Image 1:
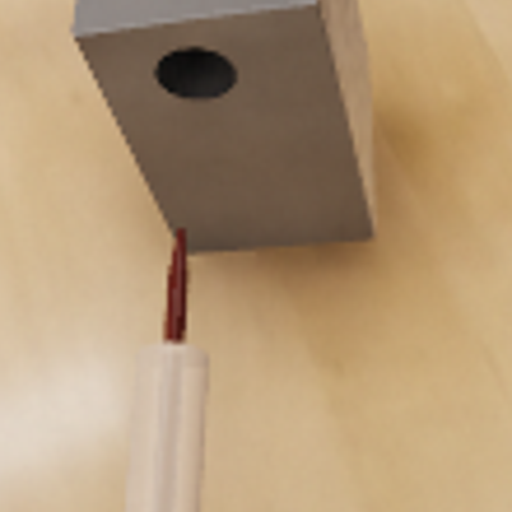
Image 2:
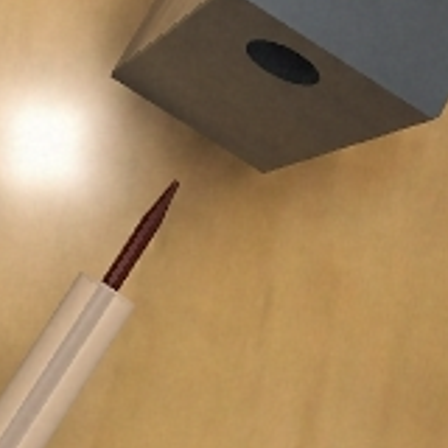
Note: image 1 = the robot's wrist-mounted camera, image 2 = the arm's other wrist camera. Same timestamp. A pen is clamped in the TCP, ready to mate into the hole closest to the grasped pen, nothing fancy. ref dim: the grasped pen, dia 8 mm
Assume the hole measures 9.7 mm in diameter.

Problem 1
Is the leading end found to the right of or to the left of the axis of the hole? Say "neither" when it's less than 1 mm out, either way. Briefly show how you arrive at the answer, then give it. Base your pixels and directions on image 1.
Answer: Leading end at (181, 229), hole at (195, 74)
Gap along the axis ≈ 17.9 mm
Pushed straight in, it lands at (189, 108)
Its miss has a component of 4.7 px to the left
Scale that way ≈ 8.31 px/mm
Offset = 4.7 / 8.31 = 0.6 mm
=> neither
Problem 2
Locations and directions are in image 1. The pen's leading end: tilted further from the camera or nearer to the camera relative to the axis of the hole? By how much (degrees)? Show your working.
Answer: Leading end at (181, 229)
30 mm back along its center line: (164, 478)
If it were straight, that would be at (165, 470)
The difference has a component of 8.9 px further from the camera
At about 3.52 px/mm, that's 8.9 / 3.52 = 2.5 mm
Its rear end leans asin(2.5 / 30) = 5° that way, so its leading end points nearer to the camera
=> nearer, 5 deg
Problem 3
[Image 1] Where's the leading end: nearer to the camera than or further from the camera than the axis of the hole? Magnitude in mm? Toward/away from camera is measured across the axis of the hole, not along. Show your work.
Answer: Image 1: leading end at (181, 229), hole at (195, 74)
Image 2: leading end at (176, 181), hole at (282, 63)
Let g be the gap along the axis, d the offset away from image 1's camera, and s the offset to the right in image 1
s ≈ -0.6 mm
In image 1 it looks 17.9 mm out along the axis: 0.77 g + 0.64 d = 17.9
In image 2 it looks -3.8 mm across the axis (right is positive): -0.51 d + 0.86 s = -3.8
Solving: g = 17.9 mm, d = 6.4 mm
=> further, 6.4 mm
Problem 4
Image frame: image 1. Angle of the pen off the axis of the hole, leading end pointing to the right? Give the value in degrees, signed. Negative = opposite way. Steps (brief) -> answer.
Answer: Leading end at (181, 229)
30 mm back along its center line: (164, 478)
If it were straight, that would be at (165, 470)
The difference has a component of 0.5 px to the left
At about 9.46 px/mm, that's 0.5 / 9.46 = 0.1 mm
Its rear end leans asin(0.1 / 30) = 0° that way
=> 0
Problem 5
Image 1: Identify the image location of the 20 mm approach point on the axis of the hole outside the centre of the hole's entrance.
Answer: (187, 213)
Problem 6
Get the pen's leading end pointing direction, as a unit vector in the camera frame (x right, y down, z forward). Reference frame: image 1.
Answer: [0.07, -0.95, 0.30]
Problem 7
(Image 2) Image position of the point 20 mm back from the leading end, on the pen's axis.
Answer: (90, 316)
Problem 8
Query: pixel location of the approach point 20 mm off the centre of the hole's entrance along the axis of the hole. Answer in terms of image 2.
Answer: (201, 201)
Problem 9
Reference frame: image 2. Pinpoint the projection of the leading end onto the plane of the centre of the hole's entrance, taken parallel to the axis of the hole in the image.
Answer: (246, 63)
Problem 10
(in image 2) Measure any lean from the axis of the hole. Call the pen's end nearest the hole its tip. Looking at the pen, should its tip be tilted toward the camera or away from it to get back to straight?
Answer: away
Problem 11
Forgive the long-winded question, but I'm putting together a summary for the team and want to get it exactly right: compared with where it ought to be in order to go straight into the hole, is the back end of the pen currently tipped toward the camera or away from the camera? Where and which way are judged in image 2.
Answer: Away
